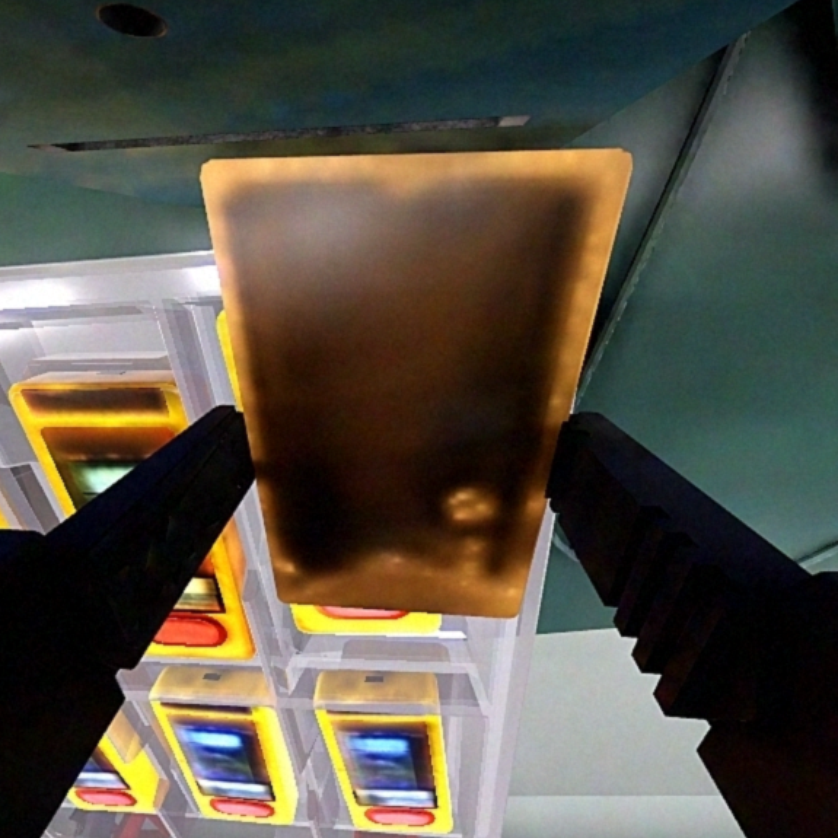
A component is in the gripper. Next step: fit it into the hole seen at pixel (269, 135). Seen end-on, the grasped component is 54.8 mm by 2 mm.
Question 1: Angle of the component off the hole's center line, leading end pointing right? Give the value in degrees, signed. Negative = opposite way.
1

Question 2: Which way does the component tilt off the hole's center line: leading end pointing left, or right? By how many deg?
1° right

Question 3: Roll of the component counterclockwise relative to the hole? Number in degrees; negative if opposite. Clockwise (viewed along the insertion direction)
0

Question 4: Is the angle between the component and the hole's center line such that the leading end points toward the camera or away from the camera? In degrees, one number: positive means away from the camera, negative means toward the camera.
-2

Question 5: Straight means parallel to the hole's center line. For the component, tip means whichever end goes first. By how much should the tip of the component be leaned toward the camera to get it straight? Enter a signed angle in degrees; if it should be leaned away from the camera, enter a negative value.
-2°
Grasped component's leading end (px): x=407, y=155
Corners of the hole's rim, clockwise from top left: x=49, y=144, x=504, y=117, x=497, y=126, x=71, y=151
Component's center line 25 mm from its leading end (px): x=402, y=346
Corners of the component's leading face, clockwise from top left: x=198, y=159, x=635, y=147, x=626, y=150, x=205, y=162
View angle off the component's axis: 81°
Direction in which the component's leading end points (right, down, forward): [-0.01, -0.90, -0.44]
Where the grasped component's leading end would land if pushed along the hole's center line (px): x=407, y=130
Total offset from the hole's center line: 17.2 mm
